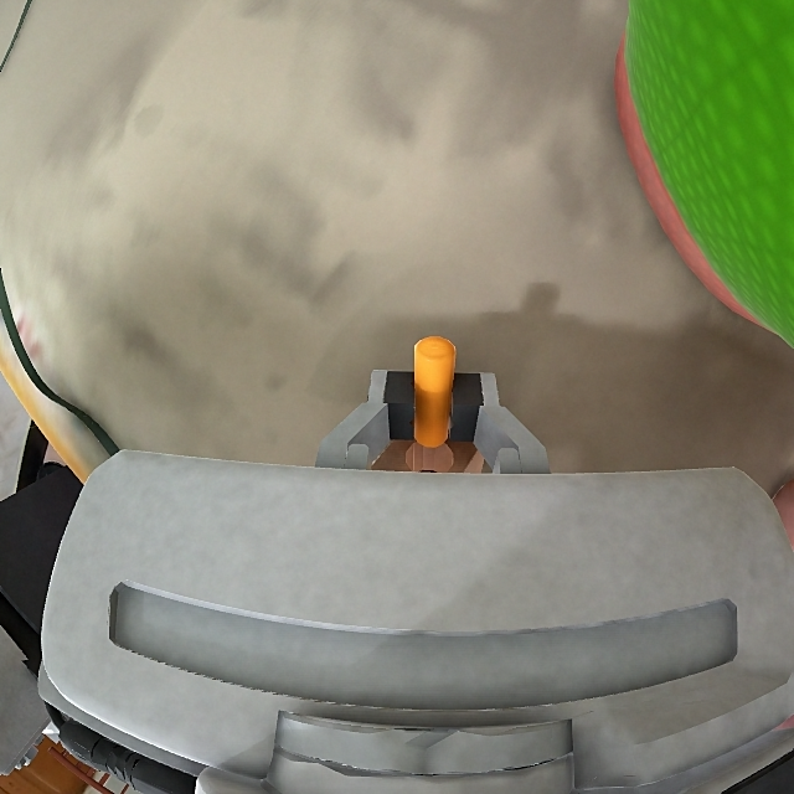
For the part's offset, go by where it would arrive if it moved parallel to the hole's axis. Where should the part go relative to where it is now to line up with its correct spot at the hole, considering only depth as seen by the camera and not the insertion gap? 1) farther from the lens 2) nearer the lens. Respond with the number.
2
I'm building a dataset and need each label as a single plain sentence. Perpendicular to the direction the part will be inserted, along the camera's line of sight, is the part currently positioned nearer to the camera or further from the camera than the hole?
It is positioned further from the camera.
